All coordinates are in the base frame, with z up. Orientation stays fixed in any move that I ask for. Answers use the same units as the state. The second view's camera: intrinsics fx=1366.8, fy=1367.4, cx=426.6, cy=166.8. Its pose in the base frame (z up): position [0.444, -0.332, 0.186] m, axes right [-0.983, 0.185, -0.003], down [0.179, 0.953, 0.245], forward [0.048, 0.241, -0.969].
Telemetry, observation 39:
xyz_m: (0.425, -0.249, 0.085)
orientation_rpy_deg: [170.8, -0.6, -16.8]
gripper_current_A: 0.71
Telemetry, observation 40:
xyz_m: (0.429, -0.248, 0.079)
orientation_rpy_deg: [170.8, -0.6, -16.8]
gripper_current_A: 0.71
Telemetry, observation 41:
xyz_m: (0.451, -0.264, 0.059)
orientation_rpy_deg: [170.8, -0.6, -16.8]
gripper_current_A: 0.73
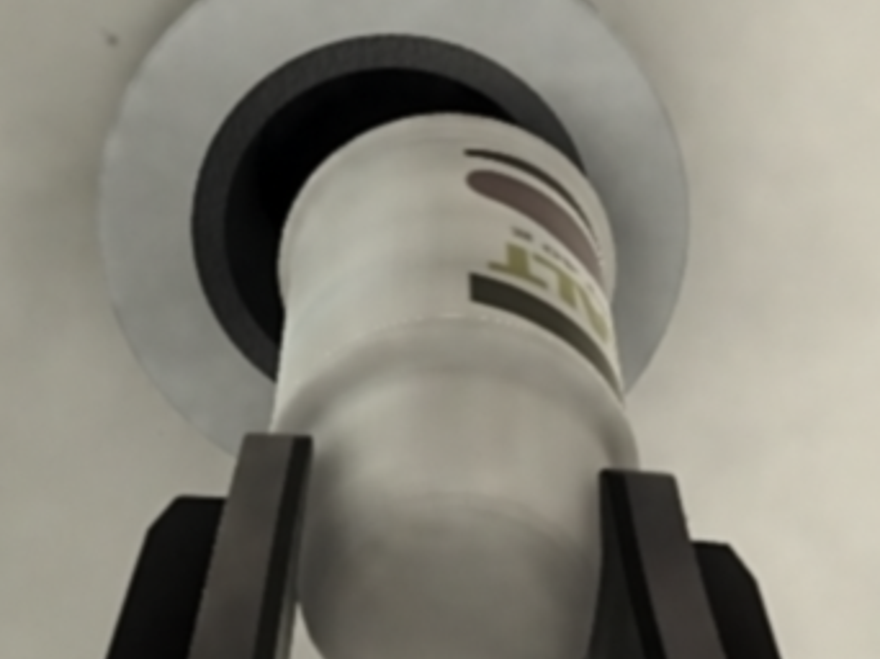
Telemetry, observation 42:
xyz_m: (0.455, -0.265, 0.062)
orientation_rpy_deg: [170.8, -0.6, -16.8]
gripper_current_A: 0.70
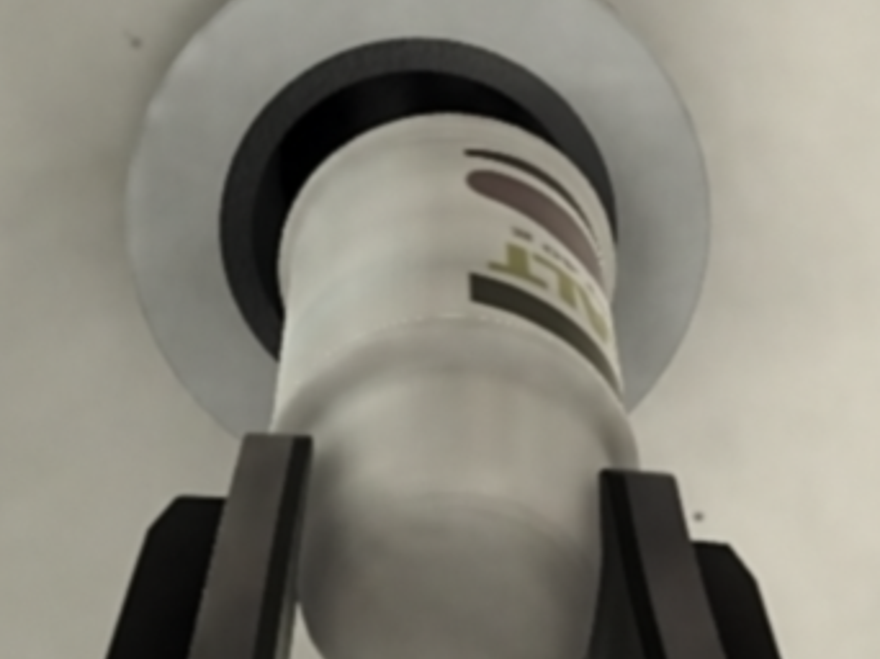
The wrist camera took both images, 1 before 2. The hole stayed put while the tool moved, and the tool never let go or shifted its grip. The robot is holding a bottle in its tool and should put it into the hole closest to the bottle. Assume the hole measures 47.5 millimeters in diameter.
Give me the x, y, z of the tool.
(0.455, -0.265, 0.062)
